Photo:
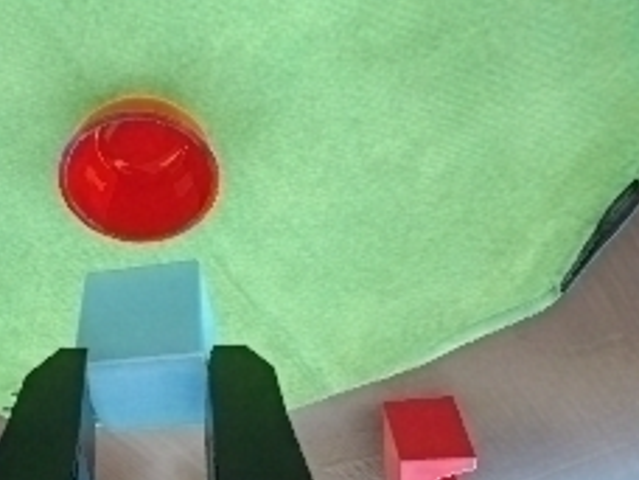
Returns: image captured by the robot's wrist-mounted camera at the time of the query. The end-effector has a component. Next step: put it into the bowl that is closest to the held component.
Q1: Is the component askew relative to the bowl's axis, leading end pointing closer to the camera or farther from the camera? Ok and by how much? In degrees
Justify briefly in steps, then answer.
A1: Leading end at [152, 300]
20 mm back along its center line: [150, 381]
If it were straight, that would be at [148, 376]
The difference has a component of 4.3 px farther from the camera
At about 3.25 px/mm, that's 4.3 / 3.25 = 1.3 mm
Its rear end leans asin(1.3 / 20) = 4° that way, so its leading end points closer to the camera
Answer: 4° closer

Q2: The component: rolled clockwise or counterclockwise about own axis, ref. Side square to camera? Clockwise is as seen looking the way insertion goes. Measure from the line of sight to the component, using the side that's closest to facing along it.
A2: Counterclockwise

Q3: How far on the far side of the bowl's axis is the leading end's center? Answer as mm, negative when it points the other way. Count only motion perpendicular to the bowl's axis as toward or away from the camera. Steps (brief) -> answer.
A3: Leading end at [152, 300], bowl at [137, 182]
Gap along the axis ≈ 54.1 mm
Pushed straight in, it lands at [159, 160]
Its miss has a component of 23.9 px closer to the camera
Scale that way ≈ 2.85 px/mm
Offset = 23.9 / 2.85 = 8.4 mm
Answer: -8.4

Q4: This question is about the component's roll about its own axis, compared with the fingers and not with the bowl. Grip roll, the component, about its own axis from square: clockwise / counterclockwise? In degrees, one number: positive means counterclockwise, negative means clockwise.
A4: 10

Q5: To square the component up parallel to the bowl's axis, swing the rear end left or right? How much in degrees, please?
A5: 1° left

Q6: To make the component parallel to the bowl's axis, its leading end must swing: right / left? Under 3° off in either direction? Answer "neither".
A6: neither

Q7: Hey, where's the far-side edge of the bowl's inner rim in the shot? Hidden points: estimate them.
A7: [134, 238]

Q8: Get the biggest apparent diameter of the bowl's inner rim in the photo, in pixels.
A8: 145

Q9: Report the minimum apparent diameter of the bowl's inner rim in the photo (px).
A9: 117

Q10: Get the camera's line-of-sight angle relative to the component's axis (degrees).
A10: 50

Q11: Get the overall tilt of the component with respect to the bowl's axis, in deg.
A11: 4
